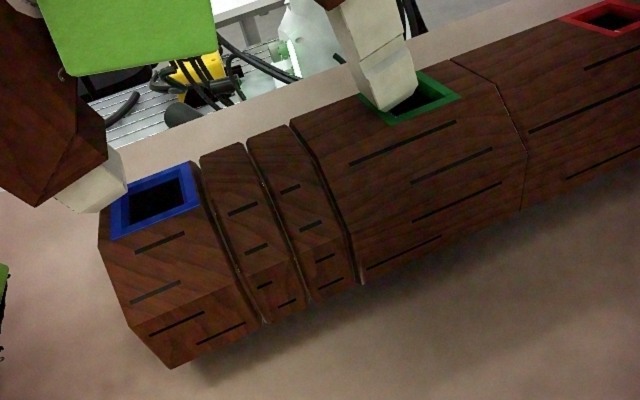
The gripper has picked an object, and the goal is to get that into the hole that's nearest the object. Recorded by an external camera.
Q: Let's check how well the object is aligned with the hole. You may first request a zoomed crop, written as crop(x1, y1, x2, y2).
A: crop(280, 0, 500, 220)
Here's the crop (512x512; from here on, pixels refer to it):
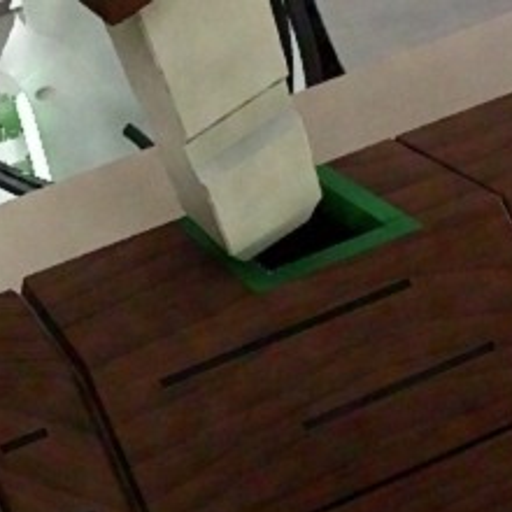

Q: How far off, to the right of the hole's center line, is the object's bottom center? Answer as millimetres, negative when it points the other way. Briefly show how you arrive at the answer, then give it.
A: Bottom at (257,224), hole at (292,222)
Gap along the axis ≈ 1.5 mm
Pushed straight in, it lands at (258,236)
Its miss has a component of 34.6 px left
Scale that way ≈ 8.74 px/mm
Offset = 34.6 / 8.74 = 4.0 mm
Final answer: -4.0

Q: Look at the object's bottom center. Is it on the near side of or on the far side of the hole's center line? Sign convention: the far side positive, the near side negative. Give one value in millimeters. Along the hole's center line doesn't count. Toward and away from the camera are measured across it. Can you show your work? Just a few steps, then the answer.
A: Bottom at (257,224), hole at (292,222)
Gap along the axis ≈ 1.5 mm
Pushed straight in, it lands at (258,236)
Its miss has a component of 9.6 px to the near side
Scale that way ≈ 4.28 px/mm
Offset = 9.6 / 4.28 = 2.2 mm
Final answer: -2.2

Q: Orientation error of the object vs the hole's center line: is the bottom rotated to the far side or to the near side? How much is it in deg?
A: 12° to the far side

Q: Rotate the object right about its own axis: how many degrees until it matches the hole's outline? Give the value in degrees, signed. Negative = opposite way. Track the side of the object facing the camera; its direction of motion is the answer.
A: -1

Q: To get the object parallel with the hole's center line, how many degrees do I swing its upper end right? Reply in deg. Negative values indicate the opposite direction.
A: 10

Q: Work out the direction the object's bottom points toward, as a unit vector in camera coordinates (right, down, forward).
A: [0.38, 0.56, 0.74]

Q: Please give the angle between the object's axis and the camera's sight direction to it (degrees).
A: 50

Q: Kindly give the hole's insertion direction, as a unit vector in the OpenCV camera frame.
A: [0.19, 0.73, 0.65]

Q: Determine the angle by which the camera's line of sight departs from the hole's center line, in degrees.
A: 61

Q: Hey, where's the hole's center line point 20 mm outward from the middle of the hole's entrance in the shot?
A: (280,50)

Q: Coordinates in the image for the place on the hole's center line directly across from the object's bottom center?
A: (291,210)

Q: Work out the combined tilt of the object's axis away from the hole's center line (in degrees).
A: 16
